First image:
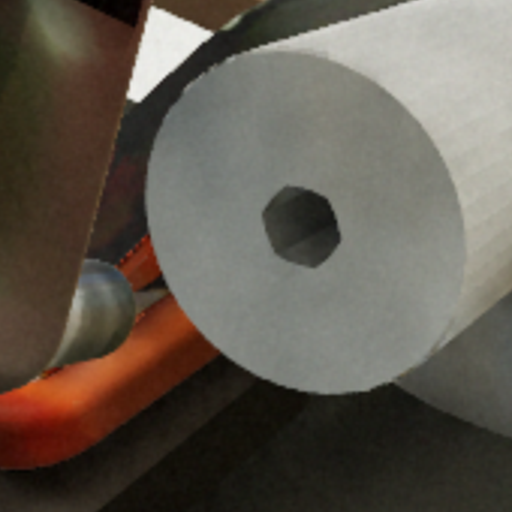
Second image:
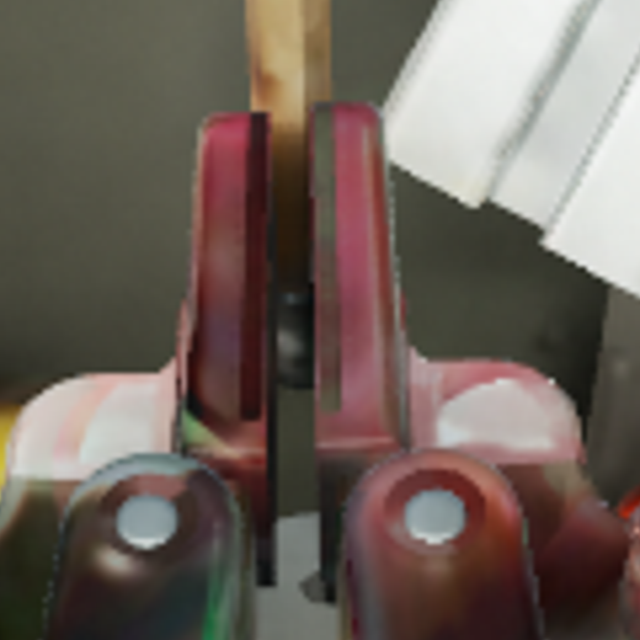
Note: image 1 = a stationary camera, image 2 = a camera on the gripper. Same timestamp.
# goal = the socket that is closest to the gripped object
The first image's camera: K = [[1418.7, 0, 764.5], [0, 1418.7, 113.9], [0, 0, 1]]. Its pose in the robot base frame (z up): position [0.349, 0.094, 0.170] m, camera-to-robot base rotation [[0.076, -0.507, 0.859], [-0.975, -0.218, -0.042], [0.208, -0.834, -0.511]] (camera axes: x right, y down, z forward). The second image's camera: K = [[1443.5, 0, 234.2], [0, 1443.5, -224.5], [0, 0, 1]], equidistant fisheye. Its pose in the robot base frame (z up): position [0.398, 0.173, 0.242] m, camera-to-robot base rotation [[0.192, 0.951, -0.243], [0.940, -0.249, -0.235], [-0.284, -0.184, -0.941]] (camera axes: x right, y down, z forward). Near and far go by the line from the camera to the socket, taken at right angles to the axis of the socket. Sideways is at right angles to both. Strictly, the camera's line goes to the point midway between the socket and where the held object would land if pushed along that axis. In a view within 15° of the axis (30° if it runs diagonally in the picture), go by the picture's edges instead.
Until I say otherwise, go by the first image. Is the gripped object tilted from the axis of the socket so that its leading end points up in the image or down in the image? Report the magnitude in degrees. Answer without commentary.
down, 12°
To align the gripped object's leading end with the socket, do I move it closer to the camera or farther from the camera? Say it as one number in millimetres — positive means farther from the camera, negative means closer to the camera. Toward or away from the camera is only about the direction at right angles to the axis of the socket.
+5
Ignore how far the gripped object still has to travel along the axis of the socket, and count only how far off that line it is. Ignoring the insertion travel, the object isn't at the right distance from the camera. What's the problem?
It's too close to the camera.
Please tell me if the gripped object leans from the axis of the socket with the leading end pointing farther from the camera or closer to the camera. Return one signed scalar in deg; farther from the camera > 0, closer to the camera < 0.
+7
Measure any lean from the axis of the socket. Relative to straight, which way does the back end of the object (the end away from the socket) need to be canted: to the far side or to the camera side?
Far side
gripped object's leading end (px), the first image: (99, 307)
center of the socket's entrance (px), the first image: (301, 226)
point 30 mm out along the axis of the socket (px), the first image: (65, 353)
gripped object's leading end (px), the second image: (301, 373)
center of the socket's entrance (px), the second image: (334, 586)
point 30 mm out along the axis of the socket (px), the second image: (331, 356)
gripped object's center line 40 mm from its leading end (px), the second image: (288, 28)
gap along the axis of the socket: 30 mm
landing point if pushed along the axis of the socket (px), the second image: (307, 606)
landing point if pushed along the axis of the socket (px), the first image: (331, 189)
